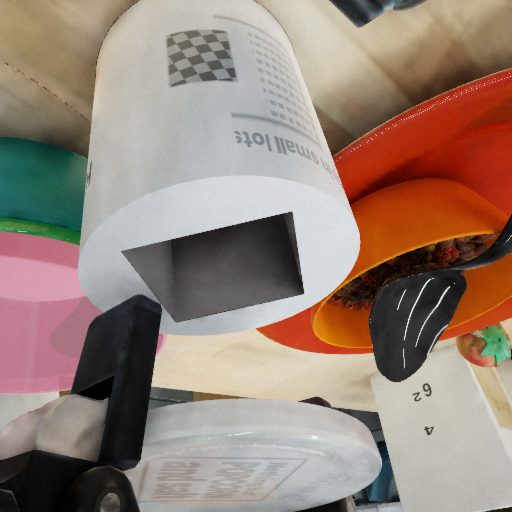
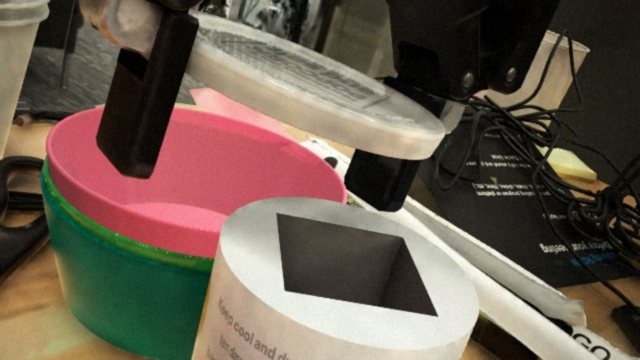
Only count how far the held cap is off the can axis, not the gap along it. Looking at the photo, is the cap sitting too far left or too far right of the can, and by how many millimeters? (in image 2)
Too far left, 27.3 mm
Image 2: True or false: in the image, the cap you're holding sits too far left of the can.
True
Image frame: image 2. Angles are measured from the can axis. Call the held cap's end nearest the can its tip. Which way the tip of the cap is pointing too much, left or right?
It points too much to the left.
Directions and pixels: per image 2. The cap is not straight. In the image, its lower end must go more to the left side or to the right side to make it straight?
right
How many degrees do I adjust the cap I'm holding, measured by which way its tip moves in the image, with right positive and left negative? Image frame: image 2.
6°
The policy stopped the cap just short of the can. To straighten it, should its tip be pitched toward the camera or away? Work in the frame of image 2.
Its tip should be pitched away from the camera.
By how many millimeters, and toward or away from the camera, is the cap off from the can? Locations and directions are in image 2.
3.9 mm away from the camera.
